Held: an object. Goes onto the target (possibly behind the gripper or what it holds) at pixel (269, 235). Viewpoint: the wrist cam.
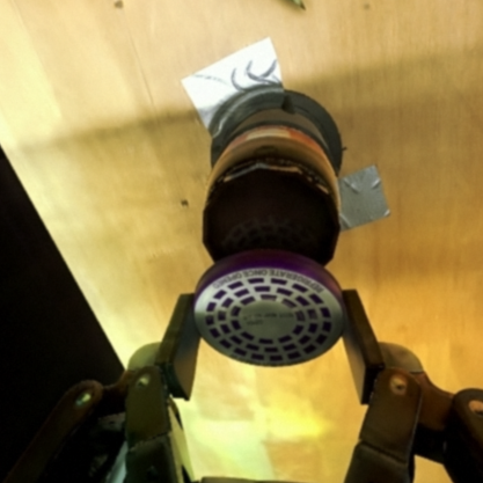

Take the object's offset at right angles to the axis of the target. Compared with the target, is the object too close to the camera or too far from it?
Too far
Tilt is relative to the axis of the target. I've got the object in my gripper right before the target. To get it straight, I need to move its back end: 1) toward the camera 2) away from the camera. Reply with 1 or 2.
1
